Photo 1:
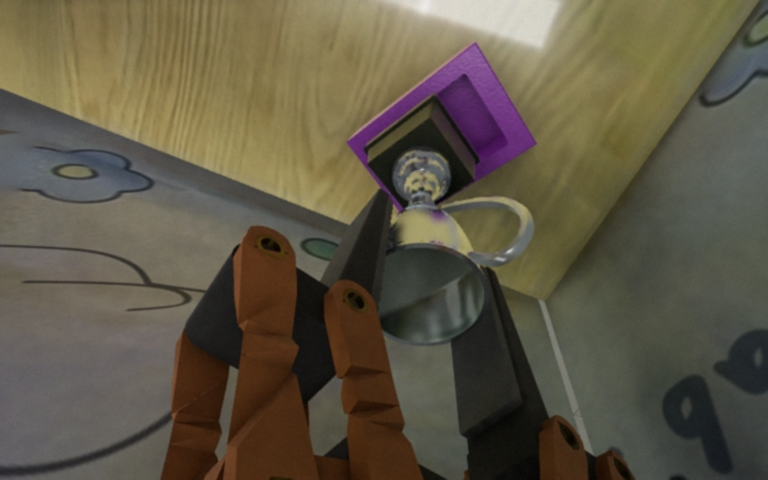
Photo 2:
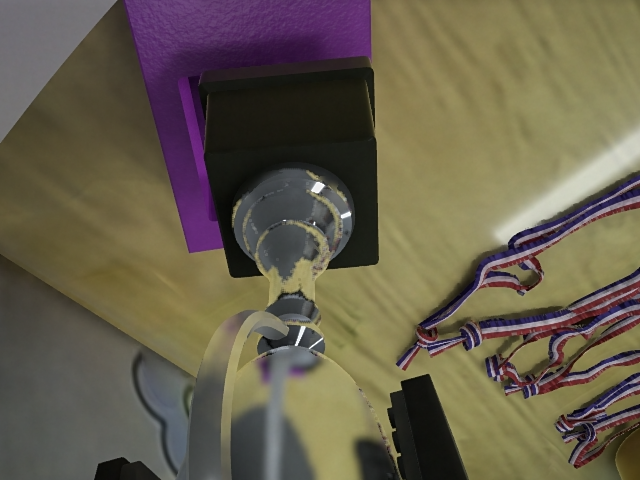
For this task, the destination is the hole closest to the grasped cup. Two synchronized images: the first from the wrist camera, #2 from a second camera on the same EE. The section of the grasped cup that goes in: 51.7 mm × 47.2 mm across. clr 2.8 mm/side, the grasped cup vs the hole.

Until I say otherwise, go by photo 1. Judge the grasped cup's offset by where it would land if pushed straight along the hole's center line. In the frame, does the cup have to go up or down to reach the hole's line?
It has to go up in the frame.
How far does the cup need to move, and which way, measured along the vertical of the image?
3.6 mm toward the top
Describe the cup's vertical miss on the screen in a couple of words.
Too far down
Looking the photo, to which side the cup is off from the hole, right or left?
Left
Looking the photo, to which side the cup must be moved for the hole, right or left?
Right
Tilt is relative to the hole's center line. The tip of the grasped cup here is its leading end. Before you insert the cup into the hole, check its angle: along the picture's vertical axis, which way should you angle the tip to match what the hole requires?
Down
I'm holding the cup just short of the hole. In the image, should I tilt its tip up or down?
Down
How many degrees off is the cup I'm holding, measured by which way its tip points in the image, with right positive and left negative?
-4°
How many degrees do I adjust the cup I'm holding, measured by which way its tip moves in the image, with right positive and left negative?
4°
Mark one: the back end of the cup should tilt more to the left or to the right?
left
